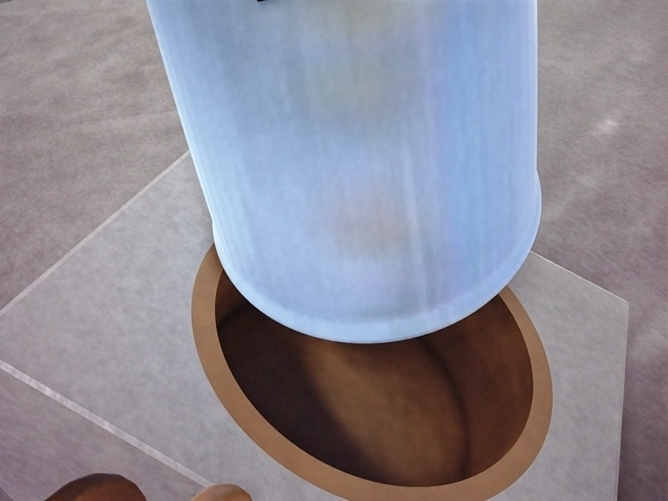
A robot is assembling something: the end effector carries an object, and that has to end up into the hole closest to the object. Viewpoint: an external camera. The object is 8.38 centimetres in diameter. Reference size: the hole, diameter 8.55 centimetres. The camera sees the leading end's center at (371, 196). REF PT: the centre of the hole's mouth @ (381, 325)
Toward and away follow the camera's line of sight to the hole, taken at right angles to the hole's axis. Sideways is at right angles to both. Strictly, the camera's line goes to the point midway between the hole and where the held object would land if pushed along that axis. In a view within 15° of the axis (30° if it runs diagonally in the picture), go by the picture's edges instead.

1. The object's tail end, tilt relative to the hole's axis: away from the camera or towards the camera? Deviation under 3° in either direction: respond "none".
Towards
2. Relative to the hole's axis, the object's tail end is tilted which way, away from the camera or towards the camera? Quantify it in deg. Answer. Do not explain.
Towards, 21.3°
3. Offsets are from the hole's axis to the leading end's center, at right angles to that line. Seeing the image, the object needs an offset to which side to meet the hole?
The right
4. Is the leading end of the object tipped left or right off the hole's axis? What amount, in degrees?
Right, 19.0°
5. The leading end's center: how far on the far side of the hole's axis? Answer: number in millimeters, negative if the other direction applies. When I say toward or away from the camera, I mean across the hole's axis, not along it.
19.0
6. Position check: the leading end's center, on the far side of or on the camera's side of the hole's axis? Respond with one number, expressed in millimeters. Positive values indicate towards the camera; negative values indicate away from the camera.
-19.0
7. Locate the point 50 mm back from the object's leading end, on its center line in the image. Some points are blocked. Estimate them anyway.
(347, 38)
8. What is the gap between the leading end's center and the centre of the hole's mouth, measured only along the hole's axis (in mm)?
20.9 mm
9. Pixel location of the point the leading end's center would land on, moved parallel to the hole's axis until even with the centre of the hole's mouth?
(346, 250)
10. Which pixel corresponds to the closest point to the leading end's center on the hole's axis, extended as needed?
(412, 272)
